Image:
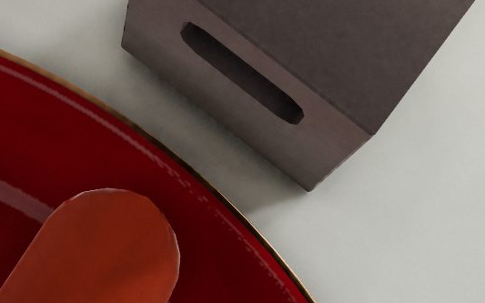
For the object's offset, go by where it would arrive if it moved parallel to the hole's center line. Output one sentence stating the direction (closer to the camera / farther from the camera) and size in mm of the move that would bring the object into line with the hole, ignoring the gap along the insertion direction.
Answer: Move it 4.3 mm closer to the camera.
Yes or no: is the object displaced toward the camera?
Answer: No
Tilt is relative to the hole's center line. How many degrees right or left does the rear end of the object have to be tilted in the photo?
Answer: 4.4° left.
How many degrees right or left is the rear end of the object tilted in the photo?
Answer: 4.4° right.
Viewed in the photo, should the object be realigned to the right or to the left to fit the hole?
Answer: Left
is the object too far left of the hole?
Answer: no
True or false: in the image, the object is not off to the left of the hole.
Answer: True
